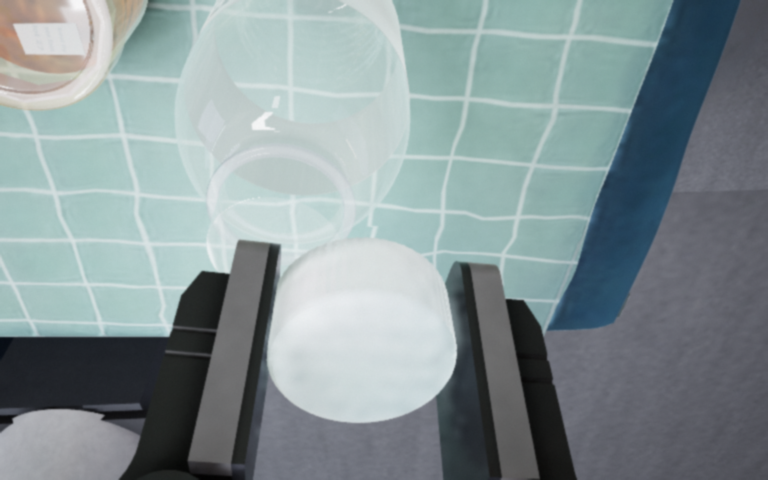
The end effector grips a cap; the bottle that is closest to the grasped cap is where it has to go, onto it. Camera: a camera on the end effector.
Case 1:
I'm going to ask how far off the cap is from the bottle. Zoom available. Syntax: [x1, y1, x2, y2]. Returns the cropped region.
[170, 30, 620, 480]
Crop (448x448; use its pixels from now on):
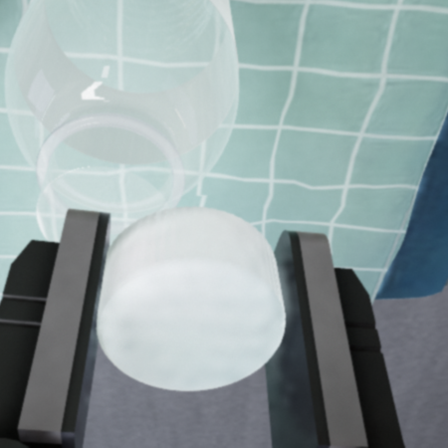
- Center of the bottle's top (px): (104, 220)
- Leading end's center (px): (190, 275)
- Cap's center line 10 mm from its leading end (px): (191, 317)
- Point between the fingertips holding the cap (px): (192, 282)
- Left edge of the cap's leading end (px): (102, 270)
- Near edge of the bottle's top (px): (105, 166)
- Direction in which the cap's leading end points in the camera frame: [-0.05, -0.59, 0.81]
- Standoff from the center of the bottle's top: 14.8 mm
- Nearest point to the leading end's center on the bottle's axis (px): (95, 277)
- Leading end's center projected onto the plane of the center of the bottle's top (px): (189, 219)
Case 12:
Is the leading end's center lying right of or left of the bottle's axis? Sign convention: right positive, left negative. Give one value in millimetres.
16.4
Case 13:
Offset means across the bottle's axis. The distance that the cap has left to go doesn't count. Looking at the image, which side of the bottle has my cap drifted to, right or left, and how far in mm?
Right, 16.4 mm
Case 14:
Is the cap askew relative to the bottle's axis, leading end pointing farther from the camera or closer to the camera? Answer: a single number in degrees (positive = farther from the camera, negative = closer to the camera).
4
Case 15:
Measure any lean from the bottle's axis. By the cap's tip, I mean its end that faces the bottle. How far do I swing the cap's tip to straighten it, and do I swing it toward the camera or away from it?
4°, toward the camera
